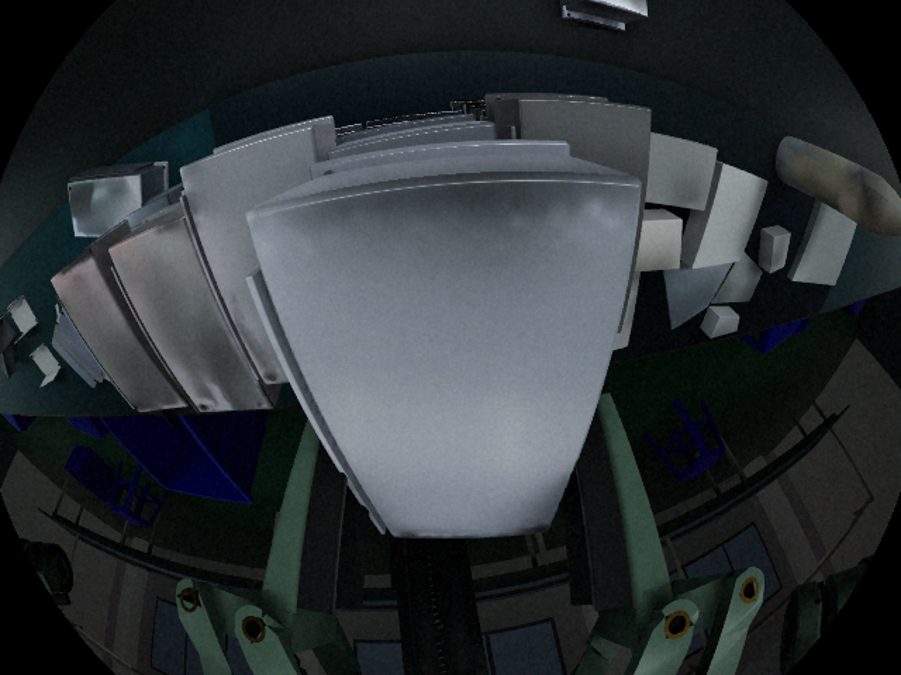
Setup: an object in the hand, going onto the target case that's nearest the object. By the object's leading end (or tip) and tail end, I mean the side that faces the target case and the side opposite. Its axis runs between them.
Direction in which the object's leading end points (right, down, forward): [0.02, -0.58, 0.81]
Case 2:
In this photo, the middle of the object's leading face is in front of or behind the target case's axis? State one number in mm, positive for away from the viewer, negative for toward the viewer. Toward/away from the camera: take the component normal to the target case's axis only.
6.5
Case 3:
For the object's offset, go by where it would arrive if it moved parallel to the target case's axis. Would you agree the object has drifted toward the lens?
No
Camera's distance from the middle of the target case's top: 11.4 cm
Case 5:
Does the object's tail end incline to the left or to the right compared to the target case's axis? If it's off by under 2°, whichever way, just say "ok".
Left
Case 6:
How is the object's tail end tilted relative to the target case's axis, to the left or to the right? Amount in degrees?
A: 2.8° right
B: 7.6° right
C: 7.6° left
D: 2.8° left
C
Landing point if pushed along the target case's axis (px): (442, 294)
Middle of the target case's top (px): (430, 279)
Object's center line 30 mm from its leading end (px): (455, 456)
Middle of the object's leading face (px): (455, 363)
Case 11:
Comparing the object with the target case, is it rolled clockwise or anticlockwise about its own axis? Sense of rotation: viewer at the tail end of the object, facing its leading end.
Clockwise
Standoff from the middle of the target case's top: 36.4 mm
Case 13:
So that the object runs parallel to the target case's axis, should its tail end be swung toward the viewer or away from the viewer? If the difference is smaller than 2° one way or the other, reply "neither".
Away
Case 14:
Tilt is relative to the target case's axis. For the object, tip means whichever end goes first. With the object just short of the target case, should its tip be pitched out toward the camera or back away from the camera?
Out toward the camera
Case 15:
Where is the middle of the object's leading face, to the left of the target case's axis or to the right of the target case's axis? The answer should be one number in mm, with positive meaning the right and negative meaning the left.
3.2
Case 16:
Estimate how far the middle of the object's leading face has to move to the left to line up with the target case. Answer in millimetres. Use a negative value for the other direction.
3.2
